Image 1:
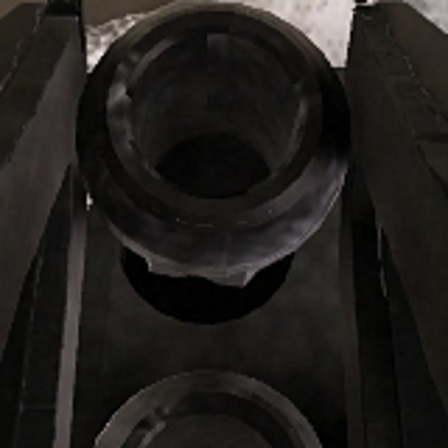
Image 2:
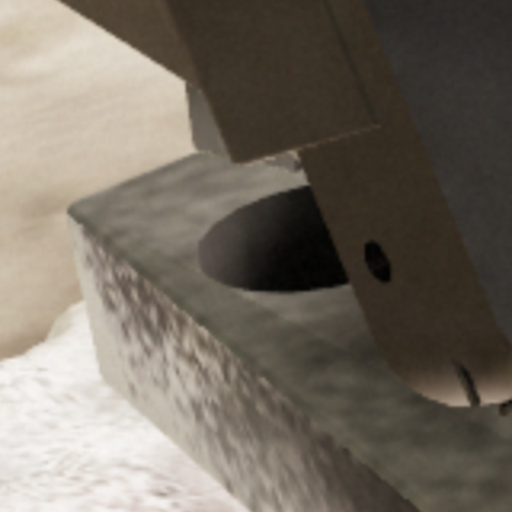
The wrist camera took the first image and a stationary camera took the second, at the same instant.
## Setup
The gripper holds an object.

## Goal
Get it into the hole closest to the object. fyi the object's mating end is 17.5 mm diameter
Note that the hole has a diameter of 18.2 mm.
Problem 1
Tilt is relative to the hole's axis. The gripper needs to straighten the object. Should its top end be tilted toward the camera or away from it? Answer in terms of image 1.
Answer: away

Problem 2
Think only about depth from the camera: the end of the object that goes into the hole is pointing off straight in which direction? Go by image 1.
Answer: Away from the camera
